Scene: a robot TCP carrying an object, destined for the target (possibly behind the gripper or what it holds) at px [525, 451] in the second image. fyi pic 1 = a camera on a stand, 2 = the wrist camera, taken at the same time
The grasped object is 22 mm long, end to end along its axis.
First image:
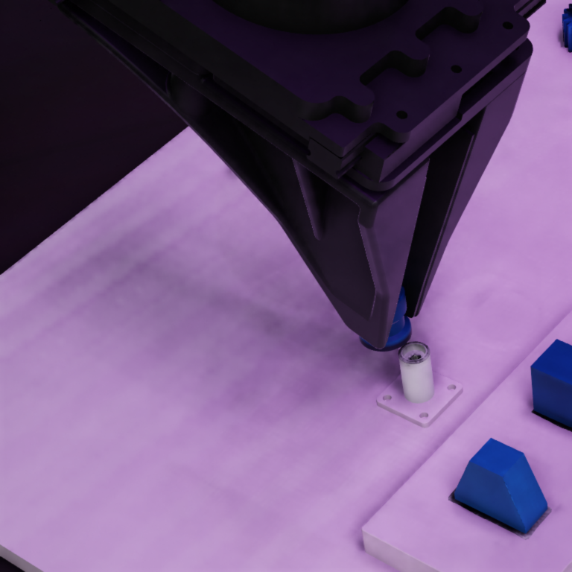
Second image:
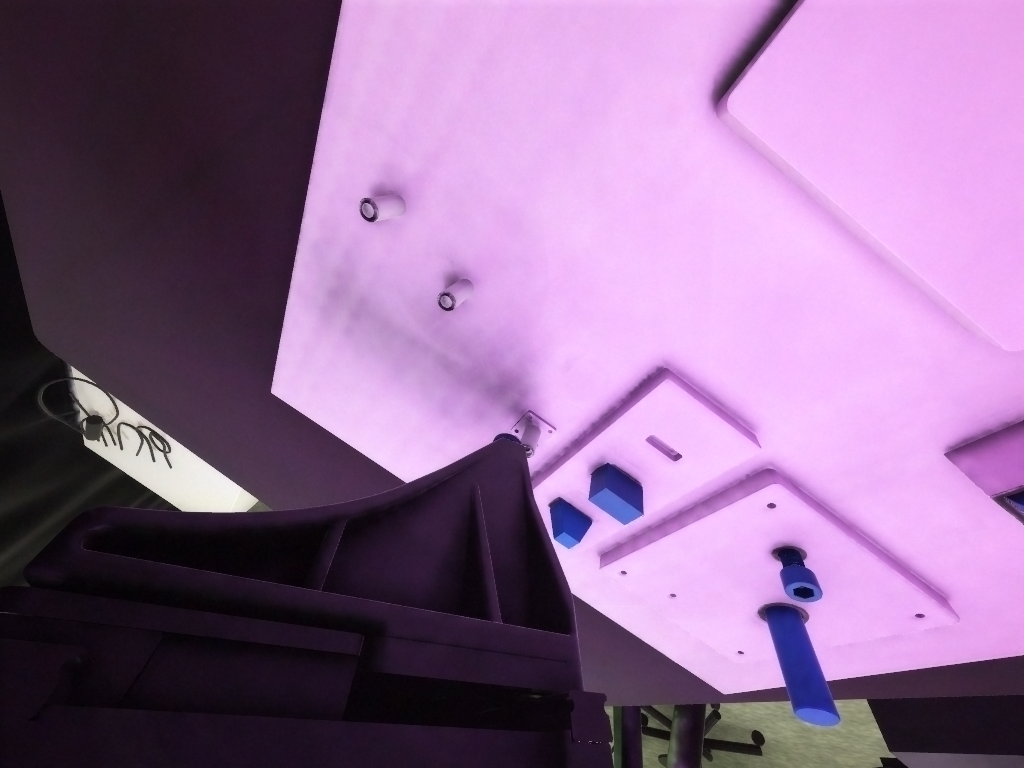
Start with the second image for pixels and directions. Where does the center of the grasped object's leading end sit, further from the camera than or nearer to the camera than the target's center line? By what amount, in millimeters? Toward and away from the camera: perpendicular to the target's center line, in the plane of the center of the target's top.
nearer, 1.9 mm
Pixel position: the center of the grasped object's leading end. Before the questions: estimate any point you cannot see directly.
(508,444)
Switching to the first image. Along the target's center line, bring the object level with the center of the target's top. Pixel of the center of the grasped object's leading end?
(386,341)
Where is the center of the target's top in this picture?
(413,351)
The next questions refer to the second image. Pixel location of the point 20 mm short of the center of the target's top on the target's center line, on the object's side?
(513,483)
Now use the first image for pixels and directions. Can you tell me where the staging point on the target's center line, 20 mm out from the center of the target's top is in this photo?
(406,295)
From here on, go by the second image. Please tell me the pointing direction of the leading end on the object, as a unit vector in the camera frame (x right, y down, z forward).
[0.28, -0.49, 0.82]
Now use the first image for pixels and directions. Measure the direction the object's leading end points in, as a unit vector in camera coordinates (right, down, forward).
[0.14, 0.76, 0.63]
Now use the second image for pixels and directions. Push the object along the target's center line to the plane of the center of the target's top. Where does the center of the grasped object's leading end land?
(509,441)
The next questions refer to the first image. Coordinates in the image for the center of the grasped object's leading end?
(385,334)
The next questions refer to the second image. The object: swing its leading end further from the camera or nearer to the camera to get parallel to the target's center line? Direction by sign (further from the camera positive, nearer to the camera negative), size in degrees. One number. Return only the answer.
-1
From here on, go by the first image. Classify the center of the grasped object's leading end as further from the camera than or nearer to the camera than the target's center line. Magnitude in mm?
further, 5.5 mm
